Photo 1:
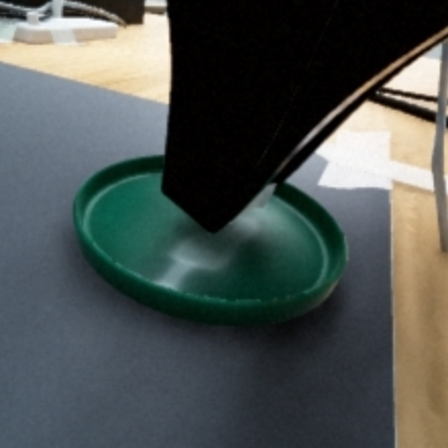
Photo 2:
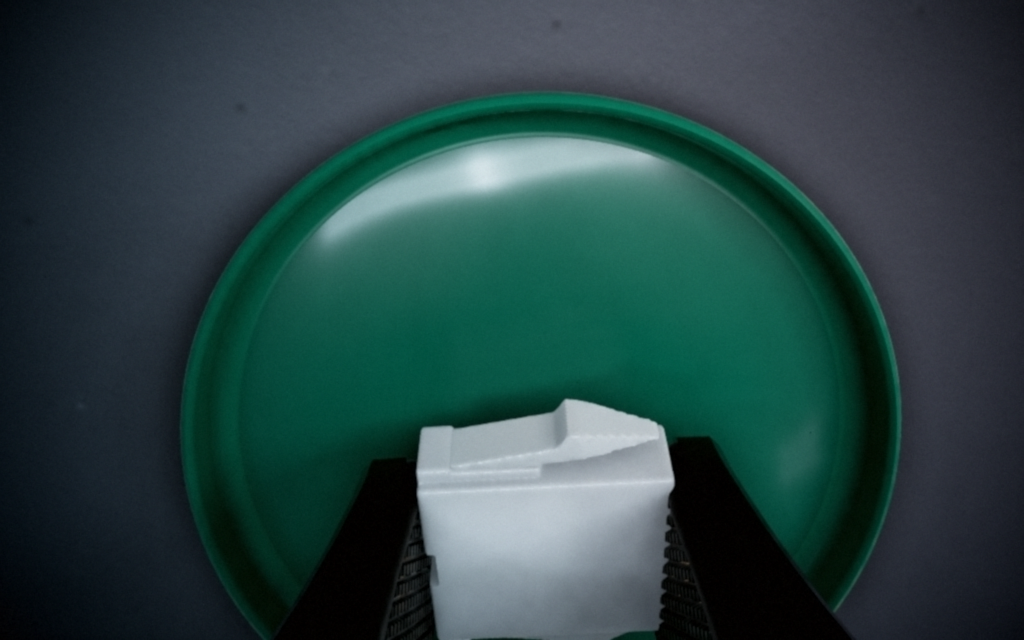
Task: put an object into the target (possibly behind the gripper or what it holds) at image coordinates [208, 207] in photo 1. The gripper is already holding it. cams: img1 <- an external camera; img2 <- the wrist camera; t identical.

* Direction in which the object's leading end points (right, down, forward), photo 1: [-0.27, 0.73, 0.63]
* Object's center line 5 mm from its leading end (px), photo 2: (548,536)
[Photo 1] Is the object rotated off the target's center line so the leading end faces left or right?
Left
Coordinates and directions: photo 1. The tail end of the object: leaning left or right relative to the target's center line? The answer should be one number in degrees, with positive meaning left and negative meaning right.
-12
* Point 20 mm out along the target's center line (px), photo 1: (220,150)
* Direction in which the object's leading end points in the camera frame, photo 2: [-0.01, -0.53, 0.85]
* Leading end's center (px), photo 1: (216,184)
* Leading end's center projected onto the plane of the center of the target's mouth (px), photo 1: (211,208)
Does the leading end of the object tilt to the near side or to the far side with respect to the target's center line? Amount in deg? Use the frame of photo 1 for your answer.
Far side, 7°
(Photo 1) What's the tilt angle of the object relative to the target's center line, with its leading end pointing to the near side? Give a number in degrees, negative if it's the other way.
-7
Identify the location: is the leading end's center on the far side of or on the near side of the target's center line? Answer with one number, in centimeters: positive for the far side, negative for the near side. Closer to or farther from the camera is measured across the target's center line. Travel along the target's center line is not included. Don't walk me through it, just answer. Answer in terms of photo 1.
-0.1
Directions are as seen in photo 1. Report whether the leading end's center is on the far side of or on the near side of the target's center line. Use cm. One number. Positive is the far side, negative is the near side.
-0.1
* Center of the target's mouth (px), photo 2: (542,461)
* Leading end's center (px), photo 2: (546,505)
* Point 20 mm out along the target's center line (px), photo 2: (550,546)
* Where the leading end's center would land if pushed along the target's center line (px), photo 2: (543,470)
